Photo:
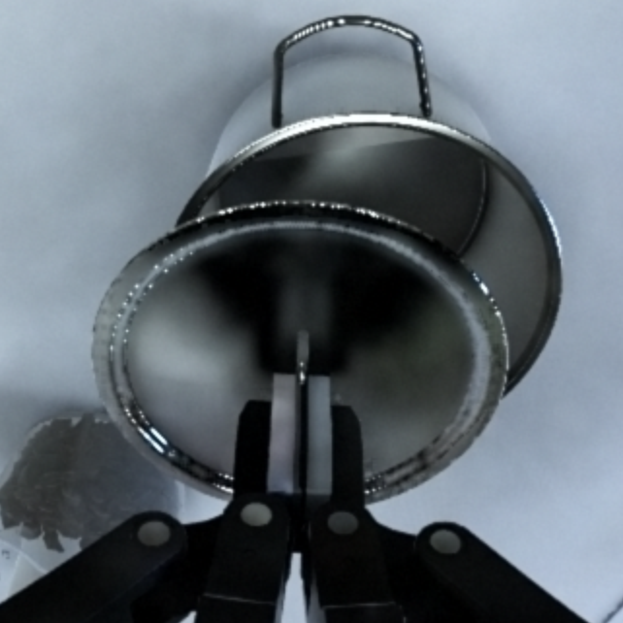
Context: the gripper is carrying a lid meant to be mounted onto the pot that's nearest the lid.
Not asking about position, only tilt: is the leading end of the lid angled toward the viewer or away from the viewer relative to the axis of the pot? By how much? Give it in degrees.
toward, 3.2°
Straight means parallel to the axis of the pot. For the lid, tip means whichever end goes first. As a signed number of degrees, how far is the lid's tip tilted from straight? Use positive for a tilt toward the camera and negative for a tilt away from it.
+3.2°
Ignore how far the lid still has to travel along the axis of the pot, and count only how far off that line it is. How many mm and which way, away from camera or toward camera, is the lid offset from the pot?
16.8 mm away from the camera.
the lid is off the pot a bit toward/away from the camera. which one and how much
away, 16.8 mm
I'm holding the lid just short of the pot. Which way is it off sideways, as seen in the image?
Left.
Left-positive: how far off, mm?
15.8 mm
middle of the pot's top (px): [363, 306]
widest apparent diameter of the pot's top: 402 px
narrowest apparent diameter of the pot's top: 338 px
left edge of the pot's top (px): [160, 307]
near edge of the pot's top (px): [364, 110]
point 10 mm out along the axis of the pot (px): [366, 330]
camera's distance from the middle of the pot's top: 17.7 cm
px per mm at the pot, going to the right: 4.3
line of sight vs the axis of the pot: 33.2°
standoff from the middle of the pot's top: 4.7 mm
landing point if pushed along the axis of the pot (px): [299, 364]
